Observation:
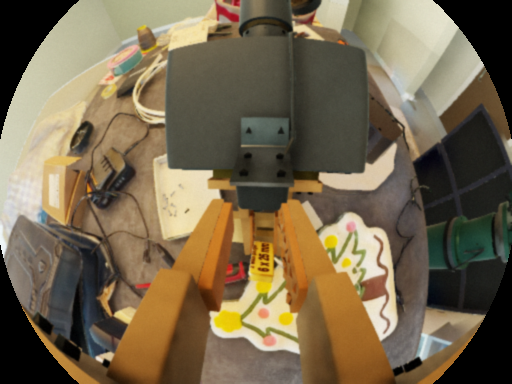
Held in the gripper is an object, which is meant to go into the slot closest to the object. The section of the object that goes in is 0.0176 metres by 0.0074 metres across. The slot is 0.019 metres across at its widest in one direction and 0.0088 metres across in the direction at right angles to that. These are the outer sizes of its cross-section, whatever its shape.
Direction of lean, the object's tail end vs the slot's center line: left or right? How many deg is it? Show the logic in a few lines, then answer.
Leading end at [263, 244]
30 mm back along its center line: [261, 267]
If it were straight, that would be at [261, 266]
The difference has a component of 0.4 px left
At about 1.38 px/mm, that's 0.4 / 1.38 = 0.3 mm
Its tail end leans asin(0.3 / 30) = 1° that way, so its leading end points right
Answer: 1° left
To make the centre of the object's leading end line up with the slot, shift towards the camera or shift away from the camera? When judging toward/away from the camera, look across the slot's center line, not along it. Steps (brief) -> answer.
Leading end at [263, 244], slot at [266, 231]
Gap along the axis ≈ 3.1 mm
Pushed straight in, it lands at [263, 242]
Its miss has a component of 11.1 px away from the camera
Scale that way ≈ 0.99 px/mm
Offset = 11.1 / 0.99 = 11.2 mm
Answer: towards
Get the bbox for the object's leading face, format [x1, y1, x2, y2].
[253, 239, 274, 249]
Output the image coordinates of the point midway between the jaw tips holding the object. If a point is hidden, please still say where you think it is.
[263, 250]
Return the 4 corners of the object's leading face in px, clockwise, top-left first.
[254, 239], [274, 242], [272, 249], [253, 246]
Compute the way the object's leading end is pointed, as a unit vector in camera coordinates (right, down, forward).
[0.09, -0.29, 0.95]
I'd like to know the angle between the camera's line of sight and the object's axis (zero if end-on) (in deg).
34
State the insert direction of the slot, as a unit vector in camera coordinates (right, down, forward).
[0.08, -0.27, 0.96]
